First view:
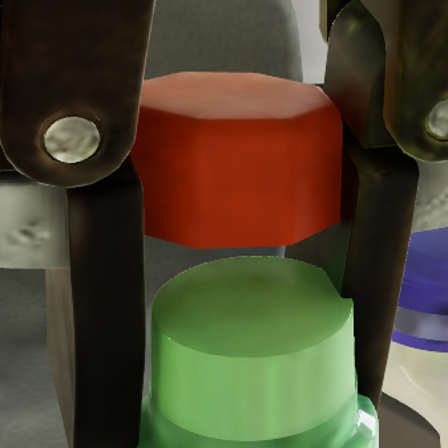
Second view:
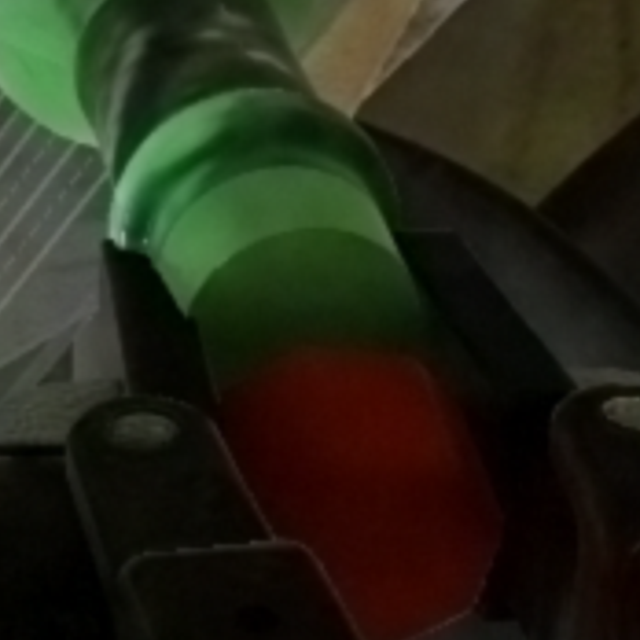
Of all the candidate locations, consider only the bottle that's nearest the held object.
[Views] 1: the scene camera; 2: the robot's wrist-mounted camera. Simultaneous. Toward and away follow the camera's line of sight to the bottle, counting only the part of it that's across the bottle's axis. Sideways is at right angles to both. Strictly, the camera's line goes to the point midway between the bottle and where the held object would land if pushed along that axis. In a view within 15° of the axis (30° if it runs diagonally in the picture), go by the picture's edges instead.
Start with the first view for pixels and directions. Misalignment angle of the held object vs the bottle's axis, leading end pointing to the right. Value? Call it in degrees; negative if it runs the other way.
-2
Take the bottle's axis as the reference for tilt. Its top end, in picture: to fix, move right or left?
left
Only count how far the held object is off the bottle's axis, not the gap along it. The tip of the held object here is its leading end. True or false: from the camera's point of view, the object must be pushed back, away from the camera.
False
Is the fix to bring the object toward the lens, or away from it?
Toward the lens, 6.6 mm.
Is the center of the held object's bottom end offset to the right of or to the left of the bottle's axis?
Left
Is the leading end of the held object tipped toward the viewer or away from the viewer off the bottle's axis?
Toward
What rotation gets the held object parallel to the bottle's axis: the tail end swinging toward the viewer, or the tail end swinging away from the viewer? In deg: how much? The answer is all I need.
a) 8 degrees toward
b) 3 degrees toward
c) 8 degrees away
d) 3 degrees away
a
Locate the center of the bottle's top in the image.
(253, 302)
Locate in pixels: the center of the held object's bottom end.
(228, 210)
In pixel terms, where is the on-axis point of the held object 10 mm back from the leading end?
(228, 124)
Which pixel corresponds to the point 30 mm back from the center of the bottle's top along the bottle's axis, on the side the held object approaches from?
(248, 45)
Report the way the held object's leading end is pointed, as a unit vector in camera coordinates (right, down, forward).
[-0.08, 0.94, 0.32]
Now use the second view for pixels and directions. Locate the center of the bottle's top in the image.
(301, 333)
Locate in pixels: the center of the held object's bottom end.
(327, 450)
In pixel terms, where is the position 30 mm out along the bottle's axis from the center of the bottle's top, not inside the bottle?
(403, 555)
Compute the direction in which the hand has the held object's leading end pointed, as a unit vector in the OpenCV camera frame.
[-0.02, -0.59, 0.81]
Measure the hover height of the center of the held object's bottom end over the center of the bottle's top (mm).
8.1
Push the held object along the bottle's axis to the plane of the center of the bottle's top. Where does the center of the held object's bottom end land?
(304, 396)
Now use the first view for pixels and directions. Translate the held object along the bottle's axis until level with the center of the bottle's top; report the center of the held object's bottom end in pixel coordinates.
(230, 273)
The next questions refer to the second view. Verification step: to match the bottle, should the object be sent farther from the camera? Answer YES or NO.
NO
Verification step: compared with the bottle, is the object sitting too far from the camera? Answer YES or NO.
YES
